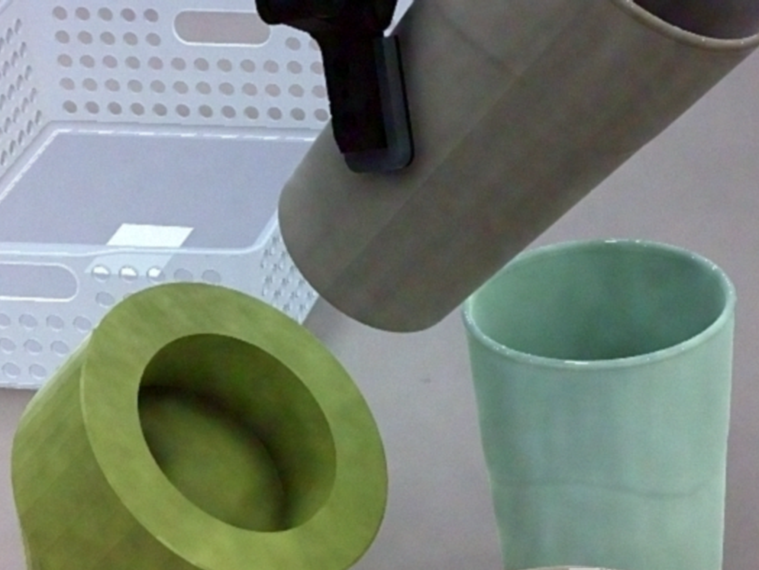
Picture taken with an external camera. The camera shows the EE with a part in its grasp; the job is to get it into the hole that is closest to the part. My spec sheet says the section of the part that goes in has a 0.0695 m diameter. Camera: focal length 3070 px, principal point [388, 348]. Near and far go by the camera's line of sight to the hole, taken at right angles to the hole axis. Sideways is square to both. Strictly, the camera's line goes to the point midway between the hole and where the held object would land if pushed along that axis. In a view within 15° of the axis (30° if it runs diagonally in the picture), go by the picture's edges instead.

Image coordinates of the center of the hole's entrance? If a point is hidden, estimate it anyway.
[238, 431]
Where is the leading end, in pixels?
[366, 248]
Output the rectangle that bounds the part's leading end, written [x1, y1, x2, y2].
[276, 163, 453, 335]
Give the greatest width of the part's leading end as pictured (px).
208 px
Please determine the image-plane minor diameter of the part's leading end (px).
133 px
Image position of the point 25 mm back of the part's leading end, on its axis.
[408, 201]
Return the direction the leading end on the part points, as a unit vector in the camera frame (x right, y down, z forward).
[-0.52, 0.55, 0.66]
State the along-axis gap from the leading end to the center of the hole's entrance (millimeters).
94.7 mm
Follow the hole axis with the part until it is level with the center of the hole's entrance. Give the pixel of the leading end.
[218, 400]
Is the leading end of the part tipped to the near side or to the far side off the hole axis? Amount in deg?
near side, 2°
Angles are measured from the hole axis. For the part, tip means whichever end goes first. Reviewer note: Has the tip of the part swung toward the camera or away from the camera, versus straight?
The tip has swung 2° toward the camera.
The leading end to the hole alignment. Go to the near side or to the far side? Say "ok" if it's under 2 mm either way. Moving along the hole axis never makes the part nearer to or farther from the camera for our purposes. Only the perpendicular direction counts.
near side
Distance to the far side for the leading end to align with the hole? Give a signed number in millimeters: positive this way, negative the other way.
-3.7
